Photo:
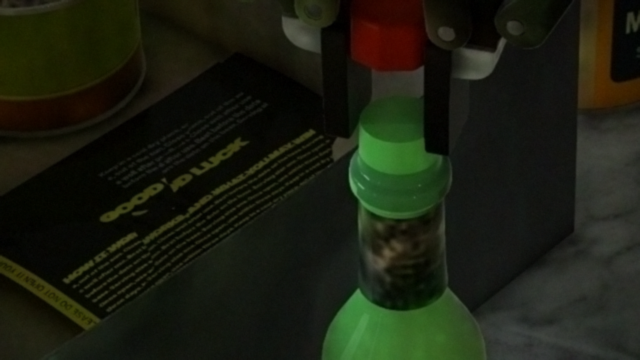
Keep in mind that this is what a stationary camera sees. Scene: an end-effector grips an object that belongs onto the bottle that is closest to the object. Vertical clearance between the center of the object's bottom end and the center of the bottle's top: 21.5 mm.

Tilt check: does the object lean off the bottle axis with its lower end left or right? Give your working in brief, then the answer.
Lower end at [393, 49]
10 mm back along its center line: [393, 17]
If it were straight, that would be at [392, 18]
The difference has a component of 1.1 px right
At about 3.74 px/mm, that's 1.1 / 3.74 = 0.3 mm
Its top leans asin(0.3 / 10) = 2° that way, so its lower end points left
Answer: left

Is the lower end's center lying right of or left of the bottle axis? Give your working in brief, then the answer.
Lower end at [393, 49], bottle at [399, 118]
Gap along the axis ≈ 21.5 mm
Pushed straight on, it lands at [394, 112]
Its miss has a component of 4.7 px left
Scale that way ≈ 3.65 px/mm
Offset = 4.7 / 3.65 = 1.3 mm
Answer: left

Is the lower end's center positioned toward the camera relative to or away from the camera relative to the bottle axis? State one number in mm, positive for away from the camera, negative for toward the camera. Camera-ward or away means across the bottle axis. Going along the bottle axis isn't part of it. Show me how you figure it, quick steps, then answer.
Lower end at [393, 49], bottle at [399, 118]
Gap along the axis ≈ 21.5 mm
Pushed straight on, it lands at [394, 112]
Its miss has a component of 5.7 px away from the camera
Scale that way ≈ 2.21 px/mm
Offset = 5.7 / 2.21 = 2.6 mm
Answer: +2.6

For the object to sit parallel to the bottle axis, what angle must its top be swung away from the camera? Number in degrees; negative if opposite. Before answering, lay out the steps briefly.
Lower end at [393, 49]
10 mm back along its center line: [393, 17]
If it were straight, that would be at [392, 18]
The difference has a component of 2.0 px away from the camera
At about 2.16 px/mm, that's 2.0 / 2.16 = 0.9 mm
Its top leans asin(0.9 / 10) = 5° that way, so its lower end points toward the camera
Answer: -5
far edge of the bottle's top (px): [398, 94]
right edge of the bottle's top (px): [439, 117]
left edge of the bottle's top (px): [358, 119]
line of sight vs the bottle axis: 53°
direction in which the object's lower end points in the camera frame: [0.00, 0.83, 0.55]
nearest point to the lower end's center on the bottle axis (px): [397, 54]
